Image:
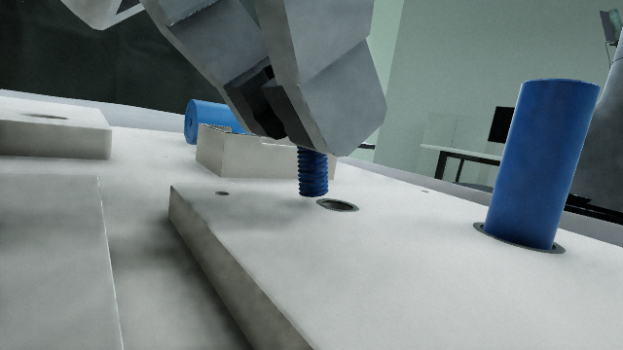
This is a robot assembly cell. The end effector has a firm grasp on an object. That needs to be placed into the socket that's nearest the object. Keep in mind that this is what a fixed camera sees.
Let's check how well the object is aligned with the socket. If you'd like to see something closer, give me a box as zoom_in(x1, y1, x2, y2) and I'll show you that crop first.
zoom_in(250, 110, 380, 240)
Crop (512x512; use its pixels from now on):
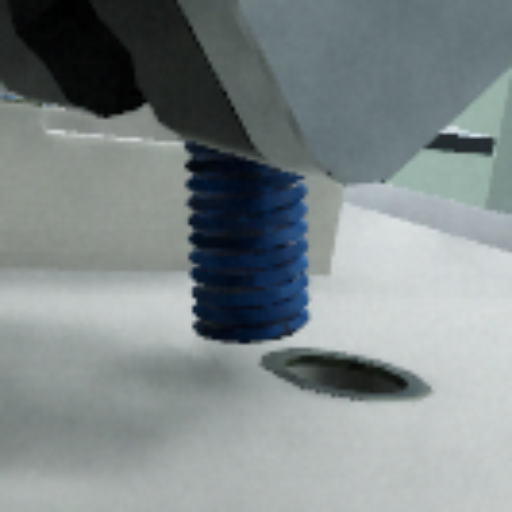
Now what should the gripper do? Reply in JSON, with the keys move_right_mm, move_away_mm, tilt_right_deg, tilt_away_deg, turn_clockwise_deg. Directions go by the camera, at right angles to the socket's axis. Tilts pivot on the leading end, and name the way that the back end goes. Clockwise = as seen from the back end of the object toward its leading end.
{"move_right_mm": 7.1, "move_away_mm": 2.3, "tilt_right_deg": 10, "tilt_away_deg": 8, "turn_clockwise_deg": 0}
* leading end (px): (251, 323)
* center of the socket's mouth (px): (345, 373)
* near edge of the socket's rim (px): (345, 390)
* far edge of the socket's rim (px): (345, 358)
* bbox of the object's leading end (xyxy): [192, 304, 310, 344]
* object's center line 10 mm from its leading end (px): (246, 183)
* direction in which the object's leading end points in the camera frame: [0.03, 0.96, 0.28]
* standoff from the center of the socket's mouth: 3.0 mm
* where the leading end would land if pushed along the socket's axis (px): (244, 364)
